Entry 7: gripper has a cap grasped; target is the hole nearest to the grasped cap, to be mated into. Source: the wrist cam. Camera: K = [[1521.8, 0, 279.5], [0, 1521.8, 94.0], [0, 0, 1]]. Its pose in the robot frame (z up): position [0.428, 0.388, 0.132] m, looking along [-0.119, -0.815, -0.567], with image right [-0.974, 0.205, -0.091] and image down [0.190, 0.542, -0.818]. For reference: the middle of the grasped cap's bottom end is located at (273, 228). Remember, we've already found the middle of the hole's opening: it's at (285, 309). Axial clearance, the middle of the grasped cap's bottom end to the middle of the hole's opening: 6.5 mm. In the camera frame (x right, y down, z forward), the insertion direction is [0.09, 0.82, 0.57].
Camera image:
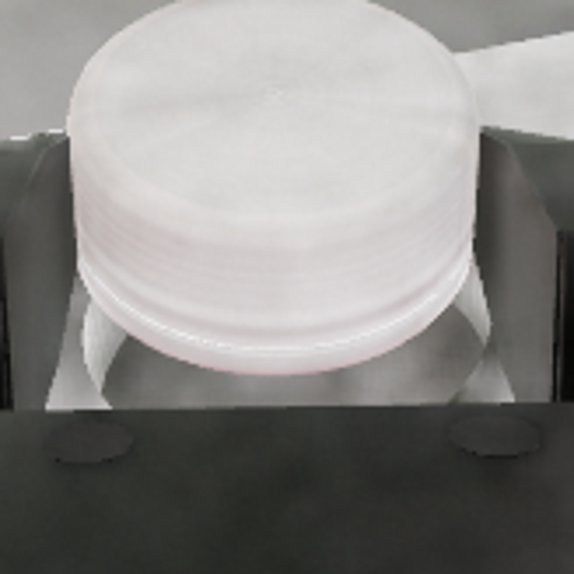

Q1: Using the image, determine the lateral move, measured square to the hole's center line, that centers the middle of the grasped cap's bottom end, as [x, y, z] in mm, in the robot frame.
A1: [0.5, 5.9, 0.0]

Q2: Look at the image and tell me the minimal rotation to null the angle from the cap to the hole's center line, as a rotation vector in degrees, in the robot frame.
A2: [5, 5, 0]

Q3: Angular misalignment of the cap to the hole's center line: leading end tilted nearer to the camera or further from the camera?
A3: Further

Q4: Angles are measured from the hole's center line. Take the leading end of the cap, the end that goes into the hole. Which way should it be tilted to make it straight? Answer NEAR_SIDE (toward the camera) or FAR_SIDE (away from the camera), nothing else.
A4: NEAR_SIDE

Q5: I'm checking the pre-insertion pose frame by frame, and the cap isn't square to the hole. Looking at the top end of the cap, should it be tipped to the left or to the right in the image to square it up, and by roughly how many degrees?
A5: To the left, about 5°

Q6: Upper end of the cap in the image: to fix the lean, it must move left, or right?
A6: left

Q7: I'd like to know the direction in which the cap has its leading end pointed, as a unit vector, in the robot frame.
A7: [0.08, -0.08, -0.99]

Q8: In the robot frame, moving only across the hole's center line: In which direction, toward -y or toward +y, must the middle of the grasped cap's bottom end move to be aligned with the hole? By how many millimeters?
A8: 5.9 mm +y

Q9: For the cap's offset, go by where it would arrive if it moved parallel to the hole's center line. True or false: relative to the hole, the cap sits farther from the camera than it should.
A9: True

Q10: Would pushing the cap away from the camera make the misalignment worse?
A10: Yes

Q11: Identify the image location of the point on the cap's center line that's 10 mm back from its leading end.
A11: (273, 157)

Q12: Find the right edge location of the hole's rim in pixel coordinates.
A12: (487, 284)

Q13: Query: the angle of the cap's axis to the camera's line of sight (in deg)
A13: 47

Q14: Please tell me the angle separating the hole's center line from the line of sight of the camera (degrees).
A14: 47

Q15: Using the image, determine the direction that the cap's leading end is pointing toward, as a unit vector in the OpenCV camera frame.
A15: [0.00, 0.78, 0.62]

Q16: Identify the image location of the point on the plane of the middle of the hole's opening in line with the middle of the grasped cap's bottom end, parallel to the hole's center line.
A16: (279, 273)

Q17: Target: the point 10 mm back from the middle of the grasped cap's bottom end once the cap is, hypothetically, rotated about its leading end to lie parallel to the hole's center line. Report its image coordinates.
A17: (264, 154)
